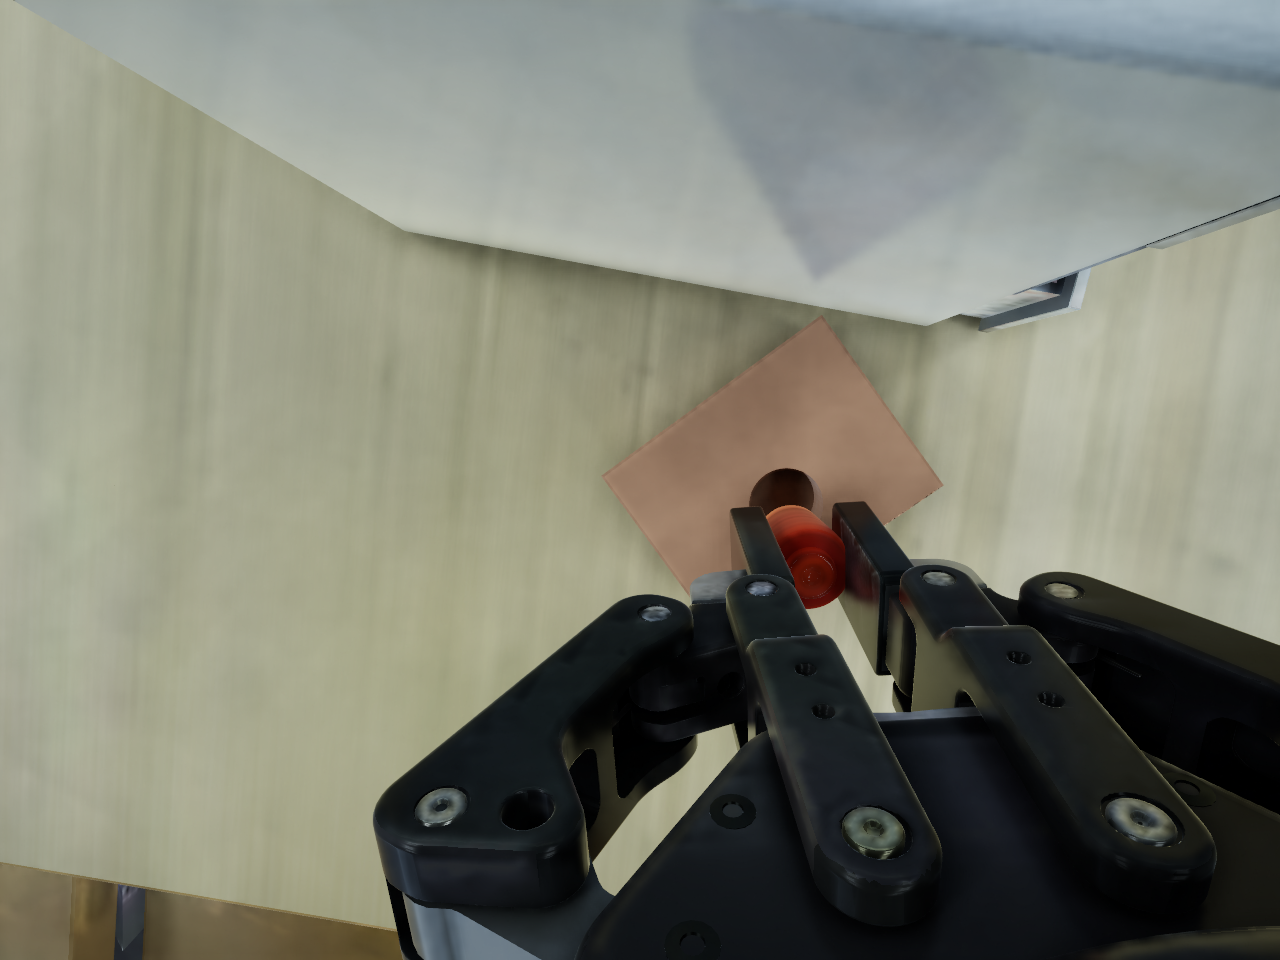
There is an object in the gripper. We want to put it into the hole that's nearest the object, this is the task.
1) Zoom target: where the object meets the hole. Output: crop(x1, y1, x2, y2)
crop(660, 430, 840, 610)
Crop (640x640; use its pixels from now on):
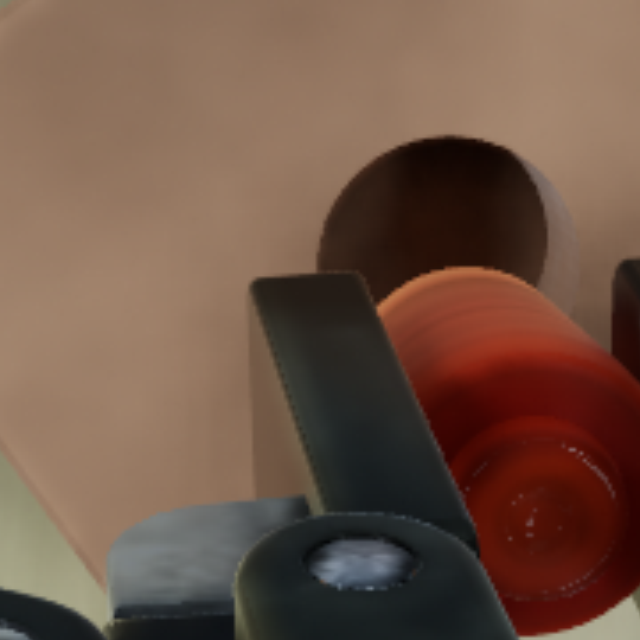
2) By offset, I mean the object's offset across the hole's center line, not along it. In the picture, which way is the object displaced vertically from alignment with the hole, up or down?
Down
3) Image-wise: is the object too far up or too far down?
Too far down
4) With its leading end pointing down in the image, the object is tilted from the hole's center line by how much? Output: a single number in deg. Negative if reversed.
-8
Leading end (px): x=461, y=374
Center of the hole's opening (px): x=448, y=265
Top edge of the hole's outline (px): x=451, y=136
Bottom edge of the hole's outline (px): x=446, y=394
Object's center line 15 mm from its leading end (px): x=501, y=447
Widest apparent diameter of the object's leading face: 232 px
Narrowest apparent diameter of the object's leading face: 216 px
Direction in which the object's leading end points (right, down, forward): [0.02, -0.24, 0.97]
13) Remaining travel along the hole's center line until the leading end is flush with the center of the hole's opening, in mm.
Hard to tell from nearly end-on: probably 5 to 26 mm. A look from the side would help.
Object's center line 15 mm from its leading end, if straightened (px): x=487, y=414
